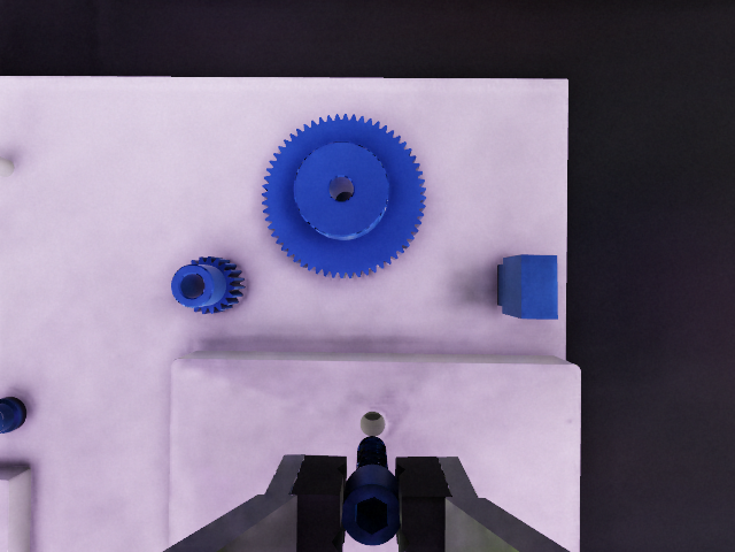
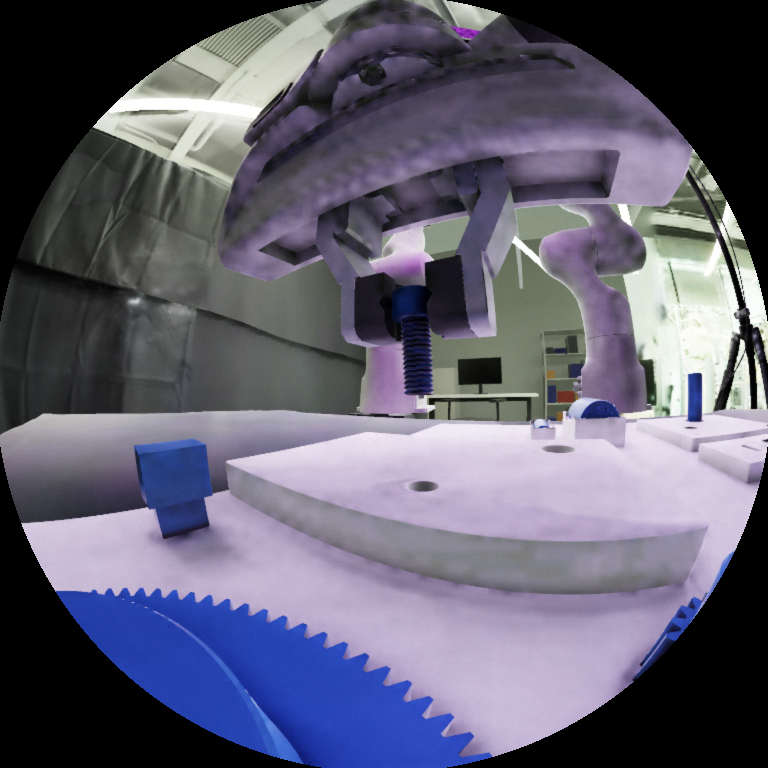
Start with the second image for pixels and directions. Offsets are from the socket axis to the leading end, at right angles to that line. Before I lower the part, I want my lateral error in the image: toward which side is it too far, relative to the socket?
The left.

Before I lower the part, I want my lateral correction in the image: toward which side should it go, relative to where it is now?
The right.

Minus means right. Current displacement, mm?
1 mm

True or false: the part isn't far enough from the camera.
True
